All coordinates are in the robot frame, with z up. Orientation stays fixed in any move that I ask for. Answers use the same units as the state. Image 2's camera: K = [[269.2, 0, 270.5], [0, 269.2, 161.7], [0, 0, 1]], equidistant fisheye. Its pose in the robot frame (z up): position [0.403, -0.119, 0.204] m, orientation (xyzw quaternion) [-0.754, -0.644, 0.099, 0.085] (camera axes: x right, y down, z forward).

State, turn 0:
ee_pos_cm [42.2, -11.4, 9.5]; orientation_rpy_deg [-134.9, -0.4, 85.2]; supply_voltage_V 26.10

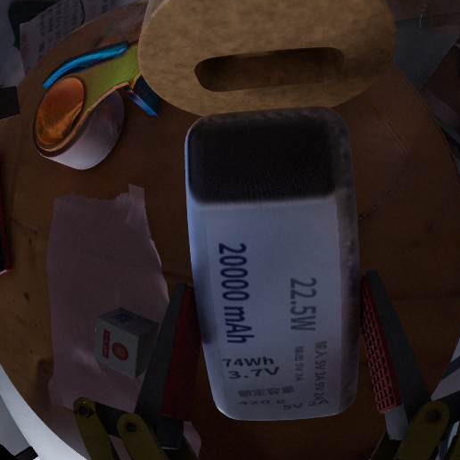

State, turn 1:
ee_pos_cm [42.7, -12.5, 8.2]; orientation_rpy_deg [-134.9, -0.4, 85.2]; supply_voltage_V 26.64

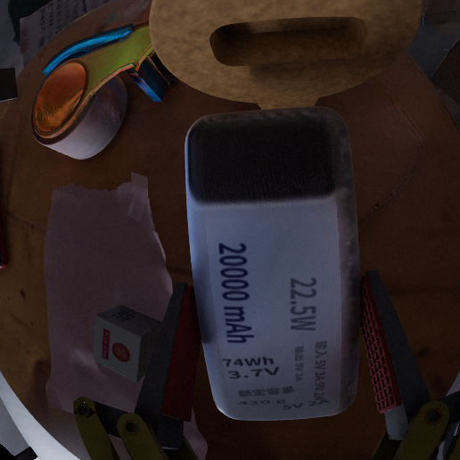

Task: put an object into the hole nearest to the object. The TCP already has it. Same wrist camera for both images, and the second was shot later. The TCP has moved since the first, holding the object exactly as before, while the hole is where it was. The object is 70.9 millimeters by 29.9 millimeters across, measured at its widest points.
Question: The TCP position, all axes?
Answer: [42.7, -12.5, 8.2]
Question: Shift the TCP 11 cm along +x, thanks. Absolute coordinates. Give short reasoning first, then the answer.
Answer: Now at [42.7, -12.5, 8.2]
Move by [11.0, 0.0, 0.0]
x: 42.7 + 11.0 = 53.7
y: -12.5 + 0.0 = -12.5
z: 8.2 + 0.0 = 8.2
So: [53.7, -12.5, 8.2]
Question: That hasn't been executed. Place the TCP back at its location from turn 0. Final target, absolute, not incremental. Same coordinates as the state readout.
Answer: [42.2, -11.4, 9.5]
